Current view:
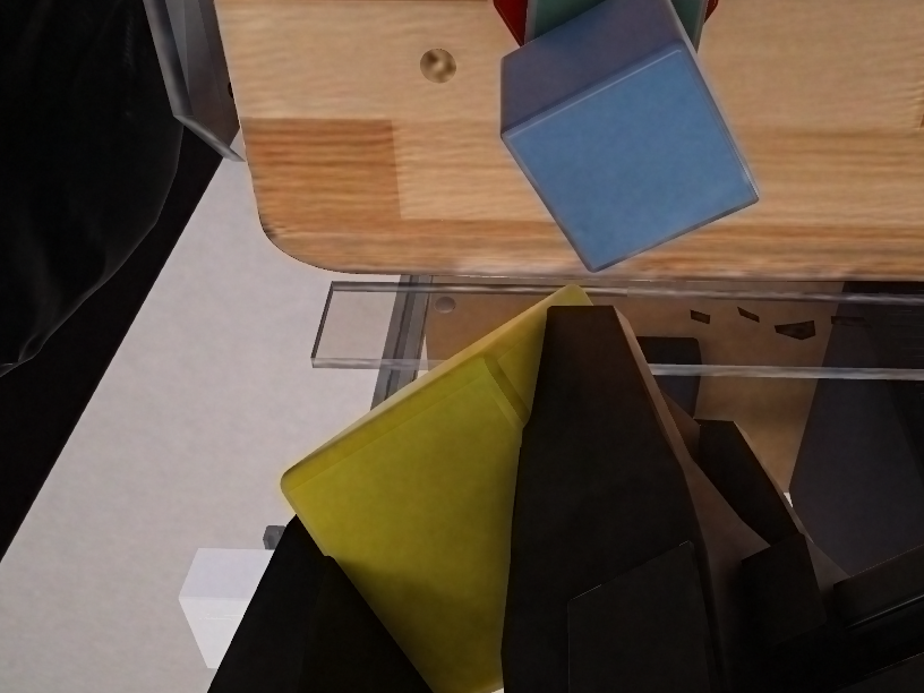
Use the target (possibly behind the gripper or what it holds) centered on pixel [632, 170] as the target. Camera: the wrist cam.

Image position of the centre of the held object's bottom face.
(551, 437)
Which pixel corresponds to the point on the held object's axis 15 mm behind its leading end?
(505, 489)
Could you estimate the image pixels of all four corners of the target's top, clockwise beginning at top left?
(495, 136), (684, 39), (765, 203), (590, 279)
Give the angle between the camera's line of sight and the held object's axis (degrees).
30
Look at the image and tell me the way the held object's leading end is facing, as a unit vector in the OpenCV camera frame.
[0.37, -0.28, 0.88]
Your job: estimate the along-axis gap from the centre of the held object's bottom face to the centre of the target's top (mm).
42.1
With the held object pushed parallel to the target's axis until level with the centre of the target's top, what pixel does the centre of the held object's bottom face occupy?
(555, 240)
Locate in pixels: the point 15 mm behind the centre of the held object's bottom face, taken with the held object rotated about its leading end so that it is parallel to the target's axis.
(549, 536)
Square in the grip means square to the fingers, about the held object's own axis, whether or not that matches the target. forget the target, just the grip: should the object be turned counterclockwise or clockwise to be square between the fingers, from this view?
counterclockwise
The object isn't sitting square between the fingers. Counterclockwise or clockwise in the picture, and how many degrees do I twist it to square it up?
Counterclockwise, 2°
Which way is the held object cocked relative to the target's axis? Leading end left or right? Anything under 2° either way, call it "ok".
Right
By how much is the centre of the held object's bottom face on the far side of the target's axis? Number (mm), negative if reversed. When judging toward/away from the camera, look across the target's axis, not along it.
11.7
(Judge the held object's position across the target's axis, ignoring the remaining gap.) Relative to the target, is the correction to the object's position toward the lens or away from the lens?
Toward the lens
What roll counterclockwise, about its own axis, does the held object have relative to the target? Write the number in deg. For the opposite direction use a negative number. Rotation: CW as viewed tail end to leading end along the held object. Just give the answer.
10
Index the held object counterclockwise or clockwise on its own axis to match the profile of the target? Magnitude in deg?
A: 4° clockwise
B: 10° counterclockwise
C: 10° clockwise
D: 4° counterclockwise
C
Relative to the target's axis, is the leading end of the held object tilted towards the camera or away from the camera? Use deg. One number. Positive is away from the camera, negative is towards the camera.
23
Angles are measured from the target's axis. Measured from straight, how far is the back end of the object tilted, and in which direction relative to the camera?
23°, toward the camera
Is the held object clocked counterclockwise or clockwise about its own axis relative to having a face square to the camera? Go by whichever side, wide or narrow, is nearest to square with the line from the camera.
Clockwise
